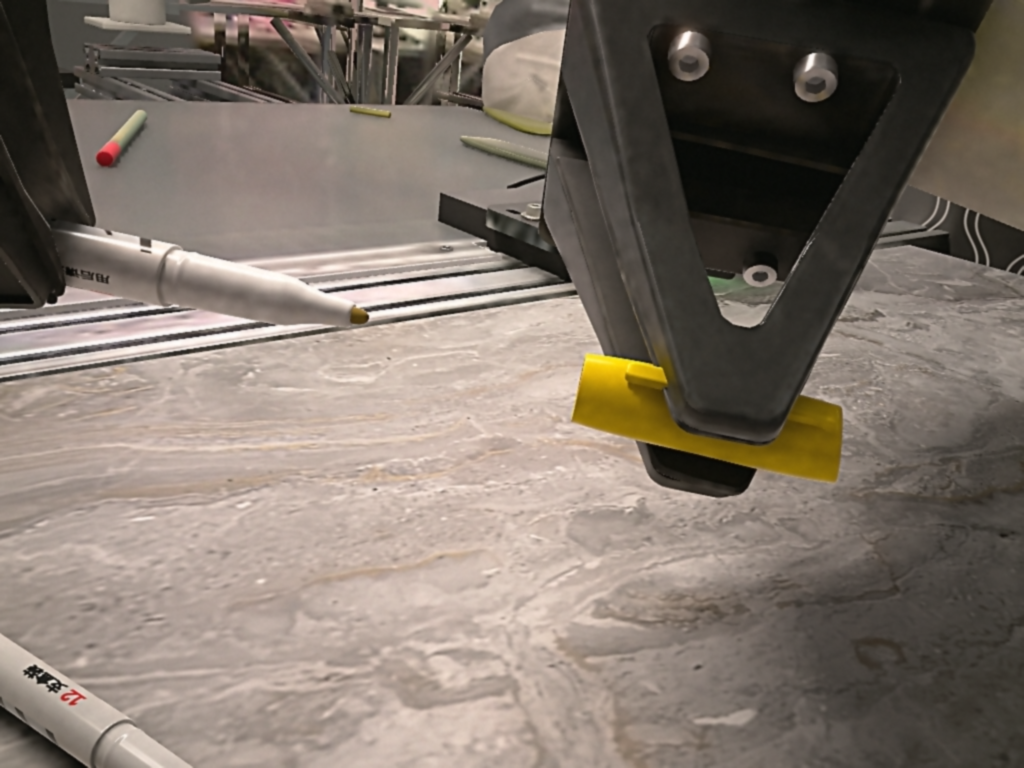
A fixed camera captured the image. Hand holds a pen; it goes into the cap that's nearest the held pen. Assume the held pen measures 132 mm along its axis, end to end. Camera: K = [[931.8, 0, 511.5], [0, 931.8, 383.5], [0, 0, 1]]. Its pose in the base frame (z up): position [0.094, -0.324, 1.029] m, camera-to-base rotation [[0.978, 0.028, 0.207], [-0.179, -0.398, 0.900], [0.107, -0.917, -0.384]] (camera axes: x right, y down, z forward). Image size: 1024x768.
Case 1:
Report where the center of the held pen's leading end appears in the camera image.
(369, 318)

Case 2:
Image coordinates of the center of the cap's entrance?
(578, 387)

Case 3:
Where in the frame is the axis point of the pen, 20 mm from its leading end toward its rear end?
(246, 292)

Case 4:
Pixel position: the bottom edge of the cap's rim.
(571, 418)

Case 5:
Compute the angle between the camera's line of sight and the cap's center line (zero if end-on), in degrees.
89.3

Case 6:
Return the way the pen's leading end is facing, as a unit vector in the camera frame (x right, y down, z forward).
[0.97, 0.21, -0.08]

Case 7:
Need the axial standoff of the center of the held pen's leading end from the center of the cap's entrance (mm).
34.0

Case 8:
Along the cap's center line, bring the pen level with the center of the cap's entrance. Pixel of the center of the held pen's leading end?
(583, 365)

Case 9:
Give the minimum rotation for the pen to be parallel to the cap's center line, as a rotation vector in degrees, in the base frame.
[0, 1, 1]

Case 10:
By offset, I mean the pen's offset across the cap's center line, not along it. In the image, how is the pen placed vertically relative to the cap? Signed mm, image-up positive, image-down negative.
+3.5 mm

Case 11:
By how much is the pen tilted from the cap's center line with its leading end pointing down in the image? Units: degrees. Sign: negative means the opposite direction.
-0.1

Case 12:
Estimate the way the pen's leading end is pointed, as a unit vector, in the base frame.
[0.94, -0.33, -0.06]
